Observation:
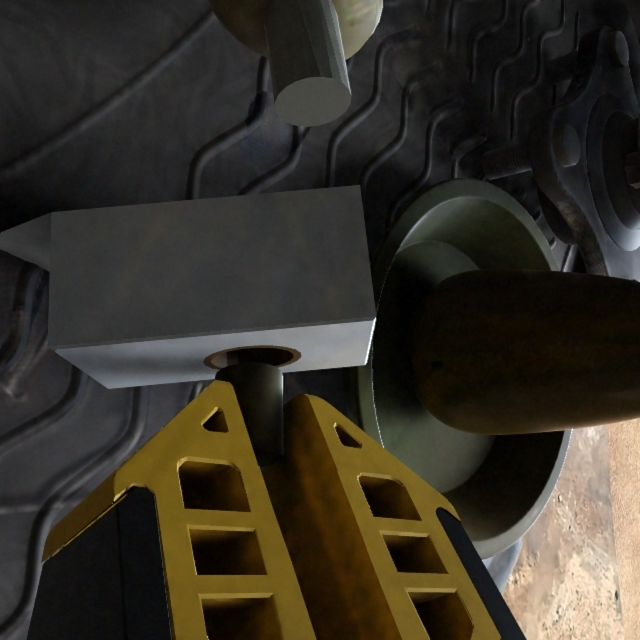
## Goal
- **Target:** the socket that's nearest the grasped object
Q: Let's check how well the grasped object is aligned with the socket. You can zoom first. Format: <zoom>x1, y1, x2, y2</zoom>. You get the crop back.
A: <zoom>150, 290, 340, 480</zoom>
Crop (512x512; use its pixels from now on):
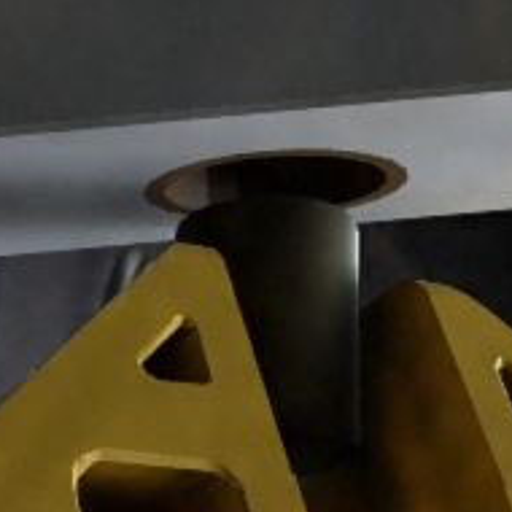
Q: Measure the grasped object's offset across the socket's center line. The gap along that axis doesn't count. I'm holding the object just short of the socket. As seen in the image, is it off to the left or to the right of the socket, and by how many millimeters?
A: To the left, 1 mm
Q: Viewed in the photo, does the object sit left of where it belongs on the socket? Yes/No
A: Yes
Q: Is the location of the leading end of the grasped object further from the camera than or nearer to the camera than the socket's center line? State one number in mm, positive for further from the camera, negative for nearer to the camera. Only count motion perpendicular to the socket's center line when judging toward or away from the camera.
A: 5
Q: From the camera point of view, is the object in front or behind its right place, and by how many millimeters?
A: Behind, 5 mm
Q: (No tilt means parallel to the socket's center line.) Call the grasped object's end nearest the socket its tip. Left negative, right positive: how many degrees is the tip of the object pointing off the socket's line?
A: 2°
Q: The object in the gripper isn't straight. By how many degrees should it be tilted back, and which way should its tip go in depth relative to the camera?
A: 8°, tip toward the camera
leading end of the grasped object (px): (266, 227)
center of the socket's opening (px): (276, 186)
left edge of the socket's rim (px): (164, 194)
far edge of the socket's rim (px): (278, 213)
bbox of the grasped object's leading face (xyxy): [175, 192, 356, 259]
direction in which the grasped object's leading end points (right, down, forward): [-0.07, -0.90, 0.44]
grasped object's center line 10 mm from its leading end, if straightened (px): (274, 358)
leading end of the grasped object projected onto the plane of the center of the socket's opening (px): (265, 204)
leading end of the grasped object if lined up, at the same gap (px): (278, 210)
